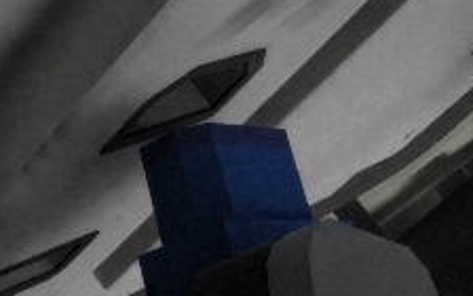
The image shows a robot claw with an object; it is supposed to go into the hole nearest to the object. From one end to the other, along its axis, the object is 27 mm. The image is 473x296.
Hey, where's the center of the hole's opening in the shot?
[193, 98]
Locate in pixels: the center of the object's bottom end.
[220, 138]
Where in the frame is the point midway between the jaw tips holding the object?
[207, 282]
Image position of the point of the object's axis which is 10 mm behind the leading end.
[245, 229]
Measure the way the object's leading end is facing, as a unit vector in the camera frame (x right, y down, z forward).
[-0.20, -0.89, 0.42]
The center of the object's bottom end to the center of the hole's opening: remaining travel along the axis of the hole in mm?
5 mm
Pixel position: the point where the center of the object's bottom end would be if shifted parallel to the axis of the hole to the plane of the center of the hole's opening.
[191, 100]
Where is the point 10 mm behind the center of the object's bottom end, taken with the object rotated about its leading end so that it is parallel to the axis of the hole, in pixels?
[279, 214]
